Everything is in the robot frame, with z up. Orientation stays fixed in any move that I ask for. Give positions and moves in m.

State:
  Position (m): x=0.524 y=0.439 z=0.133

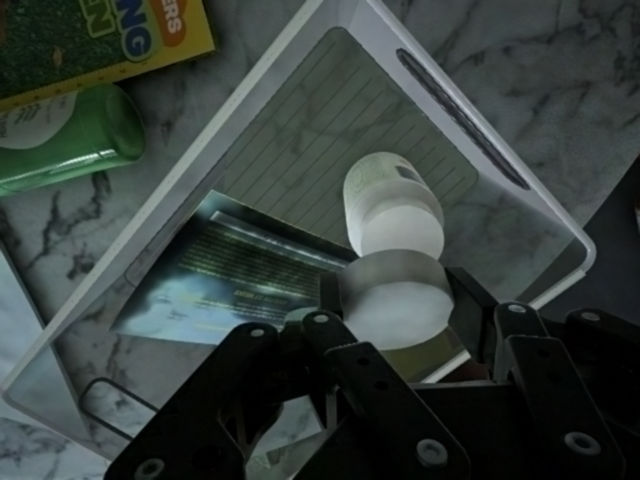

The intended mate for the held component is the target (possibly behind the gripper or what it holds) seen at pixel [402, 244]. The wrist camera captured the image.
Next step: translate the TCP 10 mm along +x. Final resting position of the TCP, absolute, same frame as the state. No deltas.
x=0.534 y=0.439 z=0.133
